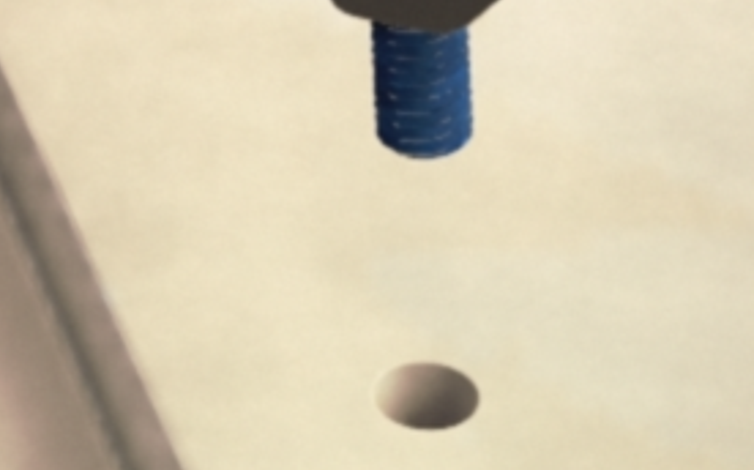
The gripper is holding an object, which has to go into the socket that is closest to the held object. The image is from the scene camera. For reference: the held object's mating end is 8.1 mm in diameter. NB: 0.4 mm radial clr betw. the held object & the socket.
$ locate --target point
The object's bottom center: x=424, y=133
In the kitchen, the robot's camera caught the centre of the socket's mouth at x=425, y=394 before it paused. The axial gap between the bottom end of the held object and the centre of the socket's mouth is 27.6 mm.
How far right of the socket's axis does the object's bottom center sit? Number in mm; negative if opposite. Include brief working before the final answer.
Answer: Bottom at x=424, y=133, socket at x=425, y=394
Gap along the axis ≈ 27.6 mm
Pushed straight in, it lands at x=405, y=395
Its miss has a component of 20.1 px left
Scale that way ≈ 11.55 px/mm
Offset = 20.1 / 11.55 = 1.7 mm
So: -1.7

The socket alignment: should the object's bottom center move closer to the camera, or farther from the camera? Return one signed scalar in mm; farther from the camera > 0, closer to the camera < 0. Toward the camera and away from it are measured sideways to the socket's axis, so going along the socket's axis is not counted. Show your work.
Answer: Bottom at x=424, y=133, socket at x=425, y=394
Gap along the axis ≈ 27.6 mm
Pushed straight in, it lands at x=405, y=395
Its miss has a component of 2.3 px closer to the camera
Scale that way ≈ 7.35 px/mm
Offset = 2.3 / 7.35 = 0.3 mm
So: 0.3

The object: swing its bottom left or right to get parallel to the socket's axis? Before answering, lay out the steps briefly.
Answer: Bottom at x=424, y=133
10 mm back along its center line: x=420, y=31
If it were straight, that would be at x=432, y=29
The difference has a component of 11.4 px left
At about 12.66 px/mm, that's 11.4 / 12.66 = 0.9 mm
Its upper end leans asin(0.9 / 10) = 5° that way, so its bottom points right
So: Left

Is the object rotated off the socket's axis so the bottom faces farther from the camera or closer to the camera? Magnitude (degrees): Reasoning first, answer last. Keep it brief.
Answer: Bottom at x=424, y=133
10 mm back along its center line: x=420, y=31
If it were straight, that would be at x=432, y=29
The difference has a component of 2.8 px closer to the camera
At about 7.01 px/mm, that's 2.8 / 7.01 = 0.4 mm
Its upper end leans asin(0.4 / 10) = 2° that way, so its bottom points farther from the camera
So: Farther, 2°

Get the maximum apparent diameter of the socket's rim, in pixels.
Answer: 104 px

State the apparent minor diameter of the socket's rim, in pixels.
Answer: 66 px

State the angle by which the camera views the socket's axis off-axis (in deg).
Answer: 51°

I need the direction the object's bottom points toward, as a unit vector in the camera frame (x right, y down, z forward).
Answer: [0.02, 0.72, 0.69]
